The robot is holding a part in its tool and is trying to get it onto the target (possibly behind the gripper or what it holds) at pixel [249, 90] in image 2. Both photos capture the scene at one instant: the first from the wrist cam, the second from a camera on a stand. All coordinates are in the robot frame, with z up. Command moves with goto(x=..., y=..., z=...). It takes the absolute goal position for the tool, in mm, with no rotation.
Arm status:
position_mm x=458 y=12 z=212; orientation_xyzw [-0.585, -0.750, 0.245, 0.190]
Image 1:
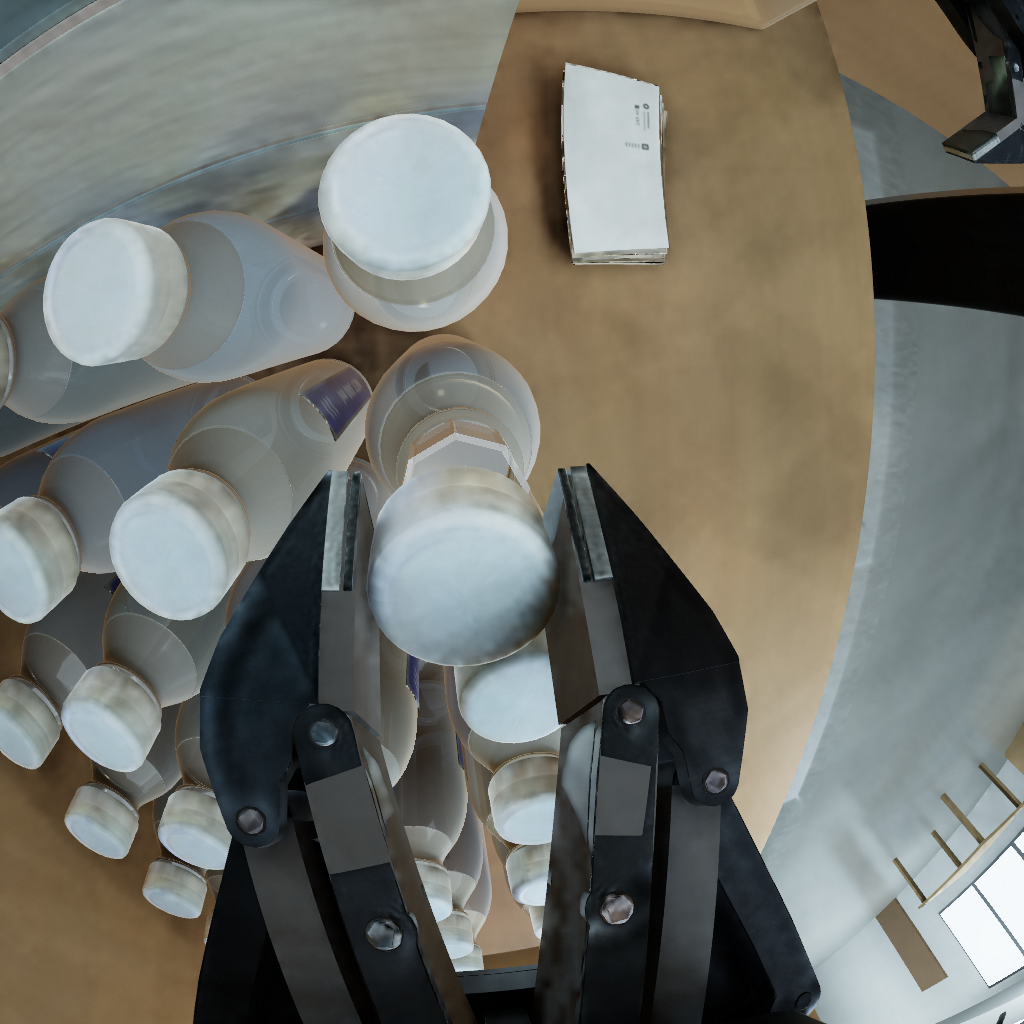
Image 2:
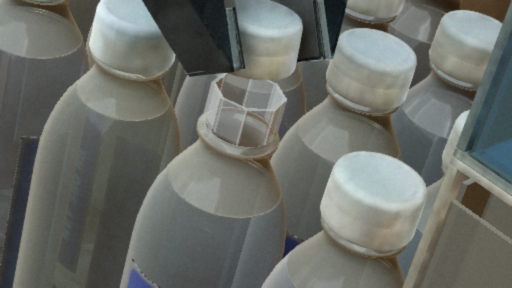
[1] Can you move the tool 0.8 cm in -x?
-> goto(x=450, y=12, z=212)
